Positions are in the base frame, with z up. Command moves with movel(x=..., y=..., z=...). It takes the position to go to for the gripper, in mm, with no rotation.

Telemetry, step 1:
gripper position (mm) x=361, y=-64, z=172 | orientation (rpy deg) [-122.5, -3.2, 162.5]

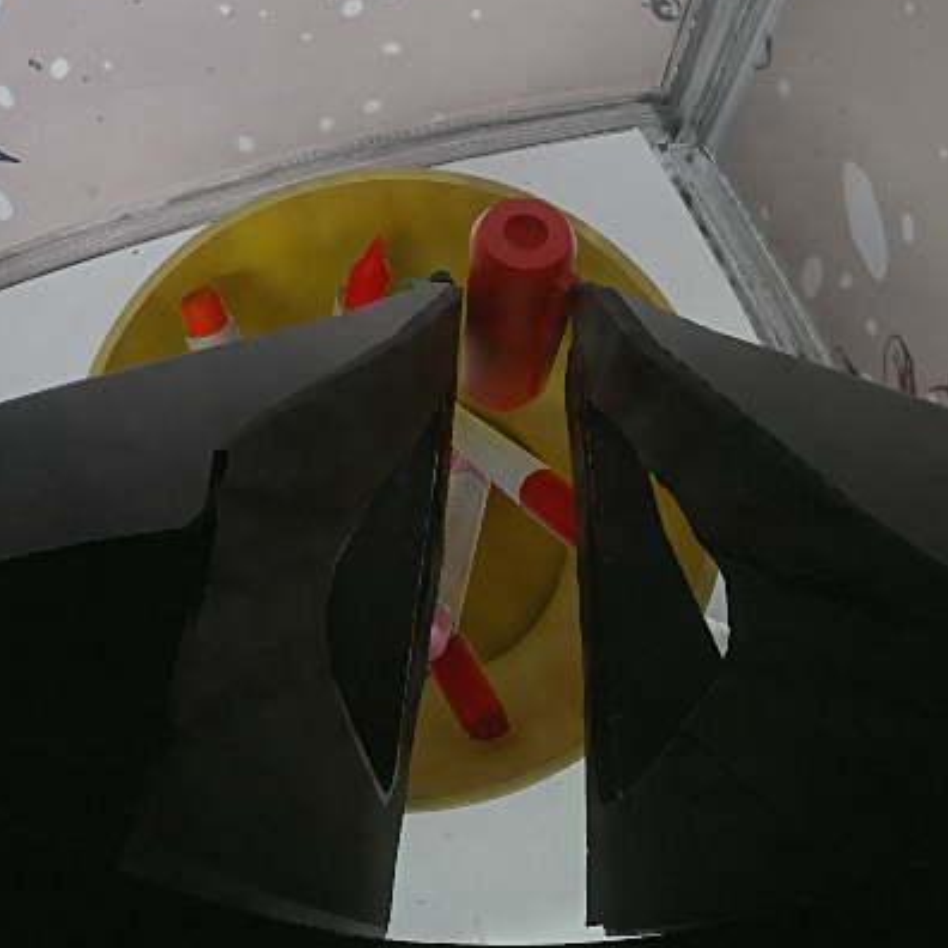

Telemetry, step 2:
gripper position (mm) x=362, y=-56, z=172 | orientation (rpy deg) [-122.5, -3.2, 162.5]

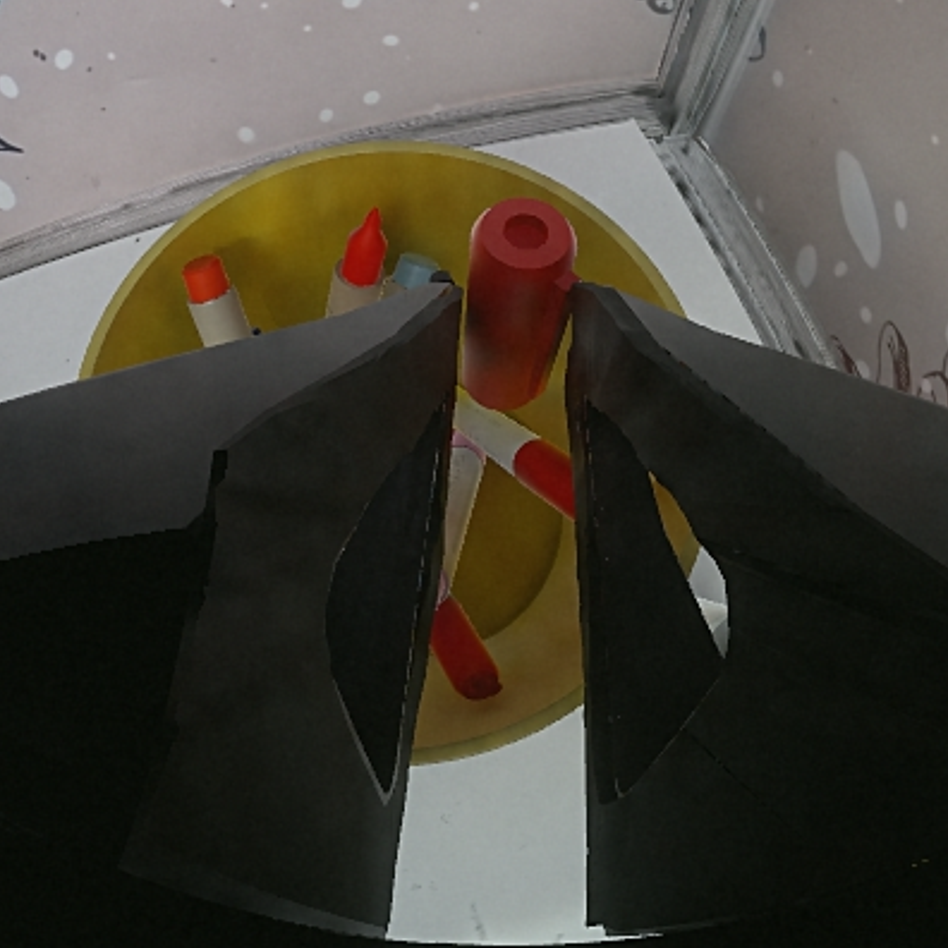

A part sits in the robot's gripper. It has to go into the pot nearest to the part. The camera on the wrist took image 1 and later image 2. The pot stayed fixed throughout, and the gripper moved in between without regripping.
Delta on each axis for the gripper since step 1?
x=1, y=8, z=0

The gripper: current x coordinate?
362

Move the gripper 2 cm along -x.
movel(x=342, y=-56, z=172)
